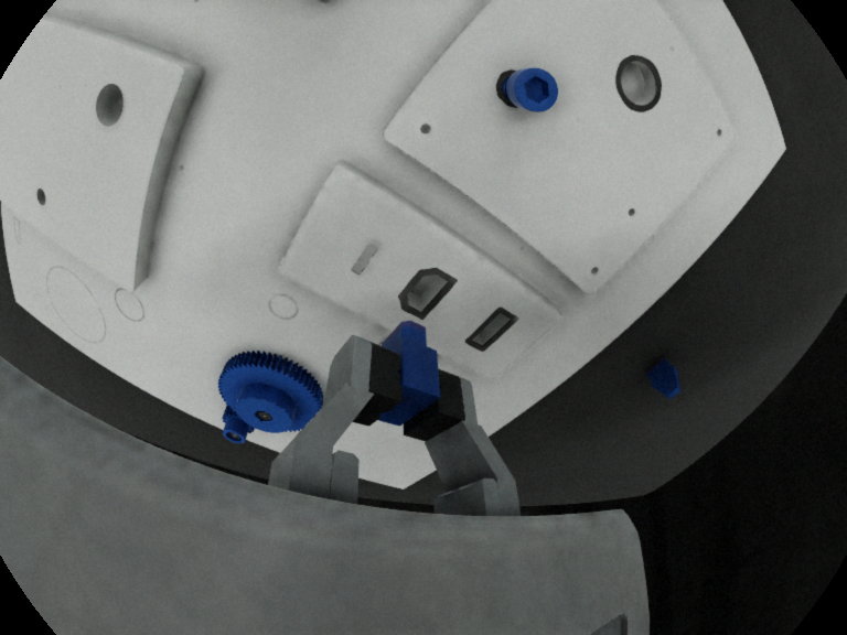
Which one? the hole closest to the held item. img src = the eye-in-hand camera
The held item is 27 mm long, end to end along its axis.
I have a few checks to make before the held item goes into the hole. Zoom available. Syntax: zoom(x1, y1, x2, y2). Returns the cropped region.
zoom(270, 190, 500, 420)
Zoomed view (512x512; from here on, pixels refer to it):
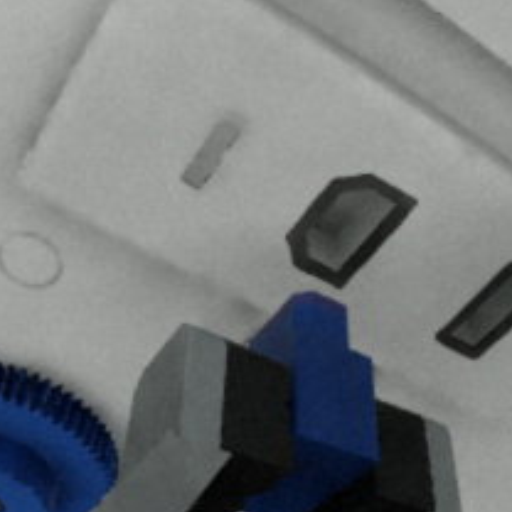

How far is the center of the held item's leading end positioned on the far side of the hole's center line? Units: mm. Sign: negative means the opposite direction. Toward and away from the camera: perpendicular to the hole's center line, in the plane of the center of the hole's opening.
-1

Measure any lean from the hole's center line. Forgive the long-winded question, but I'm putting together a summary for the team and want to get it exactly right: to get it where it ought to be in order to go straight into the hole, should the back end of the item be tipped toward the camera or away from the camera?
Toward

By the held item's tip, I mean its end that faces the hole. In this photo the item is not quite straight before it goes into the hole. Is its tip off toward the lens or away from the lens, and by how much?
Toward the lens, 7°

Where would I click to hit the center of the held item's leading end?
(292, 328)

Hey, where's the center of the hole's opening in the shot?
(344, 228)

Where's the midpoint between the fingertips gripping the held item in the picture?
(295, 391)

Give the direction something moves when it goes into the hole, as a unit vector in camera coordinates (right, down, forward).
[-0.05, -0.62, 0.78]

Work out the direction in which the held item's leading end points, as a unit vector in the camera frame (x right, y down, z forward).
[-0.04, -0.71, 0.70]

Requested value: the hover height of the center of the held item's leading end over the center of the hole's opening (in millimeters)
27

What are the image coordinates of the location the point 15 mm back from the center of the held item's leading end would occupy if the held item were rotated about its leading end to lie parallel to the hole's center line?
(293, 401)

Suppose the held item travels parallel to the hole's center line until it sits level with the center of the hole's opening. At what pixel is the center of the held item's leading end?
(292, 226)
